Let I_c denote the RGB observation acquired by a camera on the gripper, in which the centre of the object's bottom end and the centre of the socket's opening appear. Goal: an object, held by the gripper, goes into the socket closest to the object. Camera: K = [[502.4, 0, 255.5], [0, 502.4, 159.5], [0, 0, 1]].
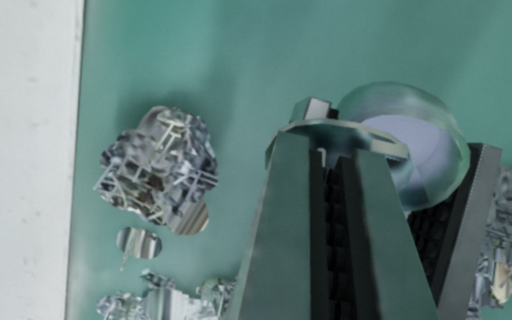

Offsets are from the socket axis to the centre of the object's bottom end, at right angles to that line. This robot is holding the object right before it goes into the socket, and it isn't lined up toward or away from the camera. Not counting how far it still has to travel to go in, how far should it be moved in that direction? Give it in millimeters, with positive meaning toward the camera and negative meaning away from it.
-12.6 mm
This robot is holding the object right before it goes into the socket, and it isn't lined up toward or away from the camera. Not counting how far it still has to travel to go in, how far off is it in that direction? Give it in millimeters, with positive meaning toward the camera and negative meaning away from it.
+12.6 mm
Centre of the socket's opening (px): [398, 162]
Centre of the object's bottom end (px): [337, 162]
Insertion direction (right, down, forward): [0.08, -0.55, 0.83]
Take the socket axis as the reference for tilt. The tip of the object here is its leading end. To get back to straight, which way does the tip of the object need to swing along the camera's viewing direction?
Away from the camera
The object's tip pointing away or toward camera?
toward
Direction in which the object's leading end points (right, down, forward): [0.14, -0.77, 0.62]
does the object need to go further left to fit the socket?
no
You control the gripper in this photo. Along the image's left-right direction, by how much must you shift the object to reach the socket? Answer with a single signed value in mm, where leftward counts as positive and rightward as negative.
-10.5 mm
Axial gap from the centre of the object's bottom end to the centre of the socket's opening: 14.9 mm
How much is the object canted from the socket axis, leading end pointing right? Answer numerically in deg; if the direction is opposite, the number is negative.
8
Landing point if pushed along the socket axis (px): [333, 118]
